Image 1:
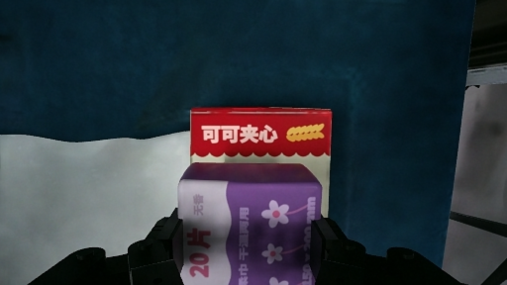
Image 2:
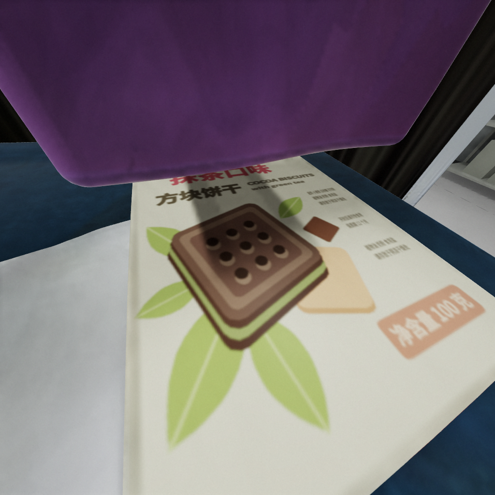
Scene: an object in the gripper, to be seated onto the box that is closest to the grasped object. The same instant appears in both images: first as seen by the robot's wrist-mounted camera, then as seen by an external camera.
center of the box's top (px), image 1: (260, 214)
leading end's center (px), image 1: (245, 222)
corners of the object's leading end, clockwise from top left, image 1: (187, 161), (304, 163), (299, 279), (189, 279)
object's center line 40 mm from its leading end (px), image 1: (245, 257)
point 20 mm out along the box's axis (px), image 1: (262, 226)
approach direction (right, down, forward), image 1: [-0.05, -0.15, 0.99]
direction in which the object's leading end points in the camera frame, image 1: [-0.02, -0.14, 0.99]
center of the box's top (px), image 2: (259, 204)
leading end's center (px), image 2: (228, 117)
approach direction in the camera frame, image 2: [-0.07, 0.68, 0.73]
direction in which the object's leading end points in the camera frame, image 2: [-0.05, 0.68, 0.73]
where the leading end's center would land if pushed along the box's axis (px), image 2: (228, 199)
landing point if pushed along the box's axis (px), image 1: (244, 205)
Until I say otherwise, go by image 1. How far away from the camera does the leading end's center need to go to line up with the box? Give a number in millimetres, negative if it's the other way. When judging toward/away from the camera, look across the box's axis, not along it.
8.5
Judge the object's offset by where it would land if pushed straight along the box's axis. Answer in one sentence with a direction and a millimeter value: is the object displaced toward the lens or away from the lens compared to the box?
It is displaced 8.5 mm toward the lens.
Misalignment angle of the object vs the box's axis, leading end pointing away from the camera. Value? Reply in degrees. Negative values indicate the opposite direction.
1
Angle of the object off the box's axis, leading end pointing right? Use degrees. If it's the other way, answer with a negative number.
1
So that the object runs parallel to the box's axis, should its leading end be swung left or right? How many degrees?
left, 1°
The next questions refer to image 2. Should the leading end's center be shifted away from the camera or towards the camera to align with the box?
towards
